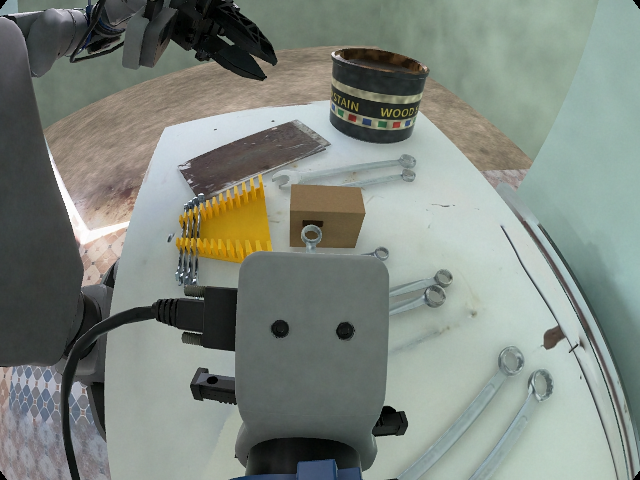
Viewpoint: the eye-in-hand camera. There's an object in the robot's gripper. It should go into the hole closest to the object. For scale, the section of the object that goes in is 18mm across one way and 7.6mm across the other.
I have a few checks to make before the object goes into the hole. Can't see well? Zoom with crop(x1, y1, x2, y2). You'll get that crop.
crop(270, 180, 370, 280)
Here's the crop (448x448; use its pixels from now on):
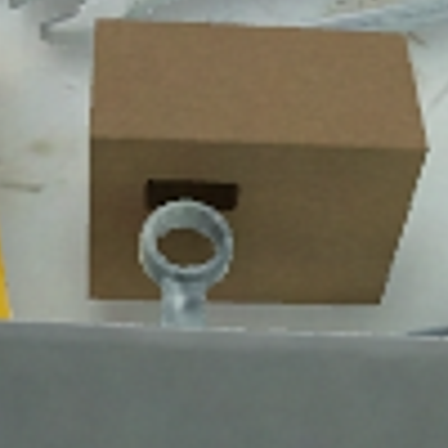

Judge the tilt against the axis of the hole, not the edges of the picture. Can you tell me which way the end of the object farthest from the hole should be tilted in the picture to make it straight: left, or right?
Right

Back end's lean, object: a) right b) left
b

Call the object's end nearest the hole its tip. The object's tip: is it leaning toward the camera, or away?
toward

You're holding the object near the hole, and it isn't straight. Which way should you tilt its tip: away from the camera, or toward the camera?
away

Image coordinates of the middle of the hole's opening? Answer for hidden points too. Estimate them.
(191, 195)

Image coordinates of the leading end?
(187, 207)

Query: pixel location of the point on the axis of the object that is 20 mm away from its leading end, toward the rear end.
(183, 296)

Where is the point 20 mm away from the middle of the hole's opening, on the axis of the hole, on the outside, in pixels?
(193, 275)

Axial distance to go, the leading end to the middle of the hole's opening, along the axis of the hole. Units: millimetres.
3.1 mm

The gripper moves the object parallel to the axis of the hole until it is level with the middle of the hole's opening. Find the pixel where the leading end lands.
(187, 196)

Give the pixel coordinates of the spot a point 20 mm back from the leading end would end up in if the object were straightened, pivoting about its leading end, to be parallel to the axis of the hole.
(189, 288)

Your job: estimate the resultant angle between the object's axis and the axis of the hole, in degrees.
9°
